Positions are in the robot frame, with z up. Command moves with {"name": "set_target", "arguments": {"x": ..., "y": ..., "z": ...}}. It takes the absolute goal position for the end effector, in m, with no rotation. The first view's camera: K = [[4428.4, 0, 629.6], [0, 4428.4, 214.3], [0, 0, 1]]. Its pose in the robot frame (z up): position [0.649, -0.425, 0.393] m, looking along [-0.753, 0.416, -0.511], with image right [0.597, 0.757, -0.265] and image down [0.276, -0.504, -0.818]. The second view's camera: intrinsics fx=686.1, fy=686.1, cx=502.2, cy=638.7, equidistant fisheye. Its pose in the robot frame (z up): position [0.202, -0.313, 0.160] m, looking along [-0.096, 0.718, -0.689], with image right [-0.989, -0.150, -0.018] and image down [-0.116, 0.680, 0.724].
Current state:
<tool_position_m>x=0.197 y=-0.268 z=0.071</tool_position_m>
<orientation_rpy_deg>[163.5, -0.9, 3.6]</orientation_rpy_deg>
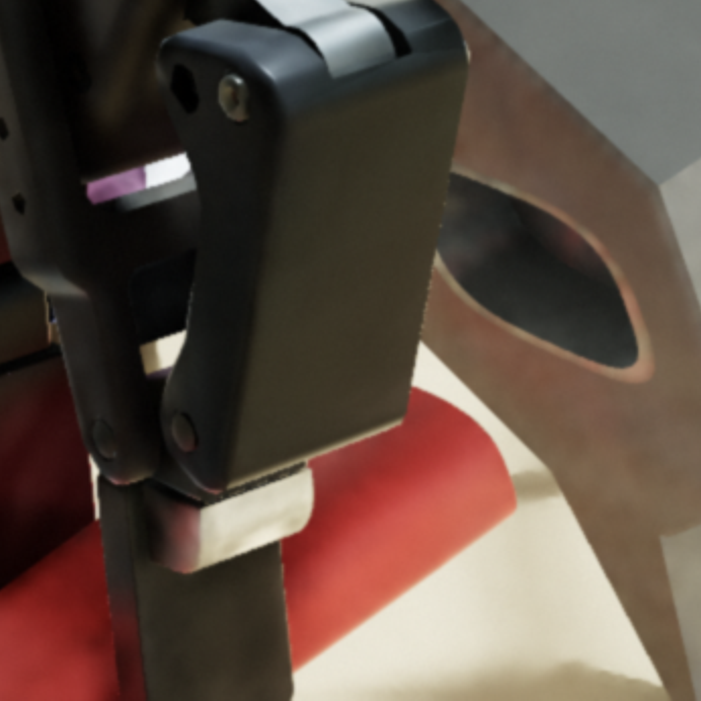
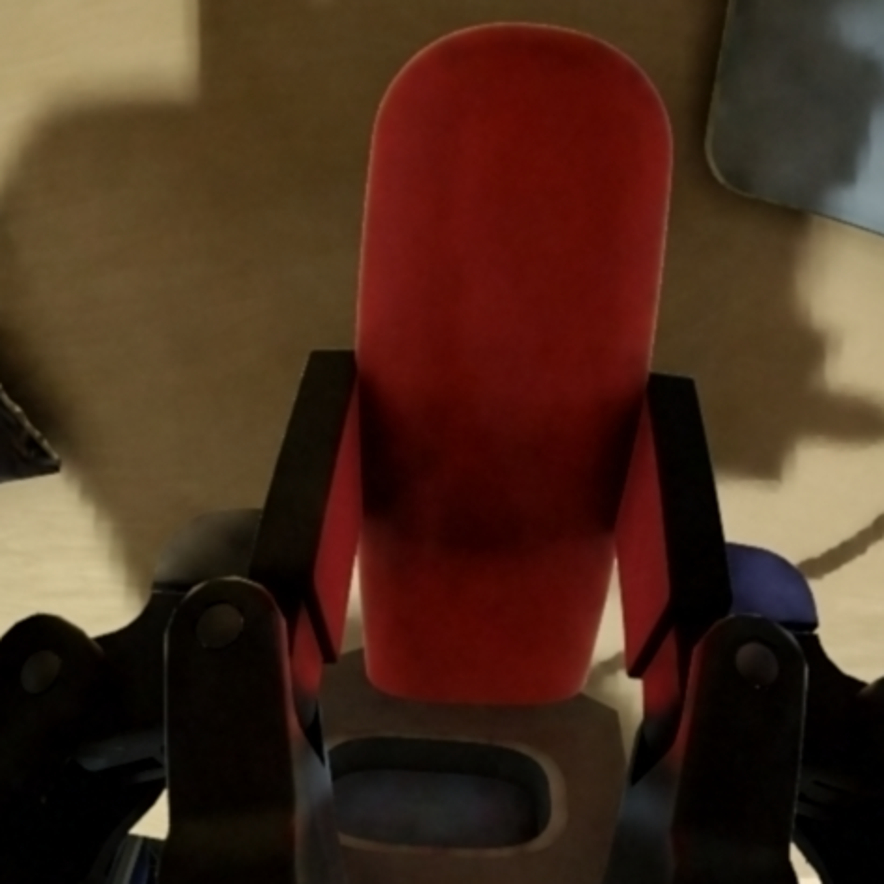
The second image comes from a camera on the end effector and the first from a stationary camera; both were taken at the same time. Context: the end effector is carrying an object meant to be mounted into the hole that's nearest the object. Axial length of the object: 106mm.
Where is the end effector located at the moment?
x=0.197 y=-0.268 z=0.071

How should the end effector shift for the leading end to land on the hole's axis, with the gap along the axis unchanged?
{"name": "set_target", "arguments": {"x": 0.202, "y": -0.268, "z": 0.088}}

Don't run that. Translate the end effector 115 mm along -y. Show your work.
Now at x=0.197 y=-0.268 z=0.071
Move by x=0.000 y=-0.115 z=0.000
x: 0.197 + 0.000 = 0.197
y: -0.268 - 0.115 = -0.383
z: 0.071 + 0.000 = 0.071
So: {"name": "set_target", "arguments": {"x": 0.197, "y": -0.383, "z": 0.071}}
